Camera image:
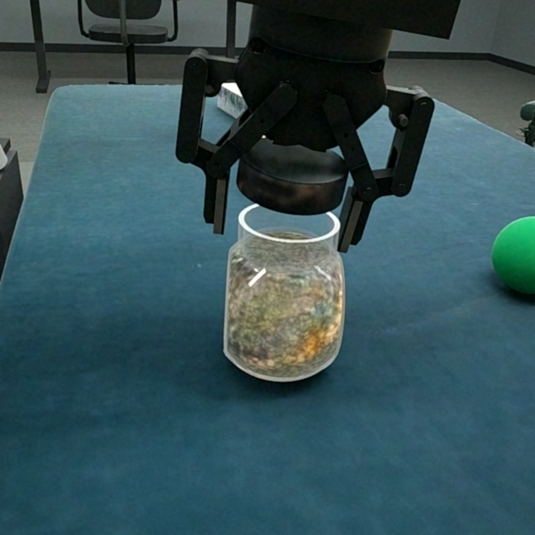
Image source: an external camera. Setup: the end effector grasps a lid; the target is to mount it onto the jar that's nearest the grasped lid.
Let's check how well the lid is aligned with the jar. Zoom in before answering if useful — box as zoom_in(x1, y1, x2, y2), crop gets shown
zoom_in(150, 90, 370, 310)
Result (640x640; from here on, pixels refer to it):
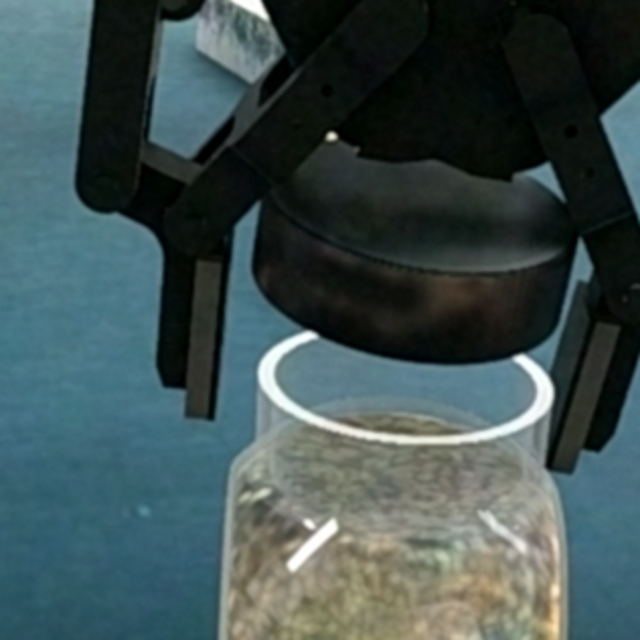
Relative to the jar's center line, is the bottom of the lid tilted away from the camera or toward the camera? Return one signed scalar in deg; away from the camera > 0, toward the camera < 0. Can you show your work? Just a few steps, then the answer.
If it were straight, the lid would be seen about 69° from end-on
It's seen about 63° from end-on
Its tail end leans 69 - 63 = 6° toward the camera, so its bottom points away from the camera
=> 6
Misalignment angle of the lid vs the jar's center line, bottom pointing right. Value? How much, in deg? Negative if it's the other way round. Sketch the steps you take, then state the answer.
Bottom at [406, 286]
10 mm back along its center line: [414, 243]
If it were straight, that would be at [410, 241]
The difference has a component of 4.8 px right
At about 4.86 px/mm, that's 4.8 / 4.86 = 1.0 mm
Its tail end leans asin(1.0 / 10) = 6° that way, so its bottom points left
=> -6
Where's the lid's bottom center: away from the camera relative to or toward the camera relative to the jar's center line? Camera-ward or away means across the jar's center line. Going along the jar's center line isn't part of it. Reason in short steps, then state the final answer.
Bottom at [406, 286], jar at [405, 379]
Gap along the axis ≈ 14.9 mm
Pushed straight on, it lands at [400, 352]
Its miss has a component of 25.9 px away from the camera
Scale that way ≈ 1.89 px/mm
Offset = 25.9 / 1.89 = 13.7 mm
=> Away
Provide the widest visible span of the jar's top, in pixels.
295
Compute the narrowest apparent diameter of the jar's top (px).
118
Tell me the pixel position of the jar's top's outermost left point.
[258, 367]
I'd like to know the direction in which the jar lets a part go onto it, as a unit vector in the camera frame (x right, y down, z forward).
[-0.06, 0.88, 0.47]
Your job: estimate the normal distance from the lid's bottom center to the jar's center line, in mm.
13.8
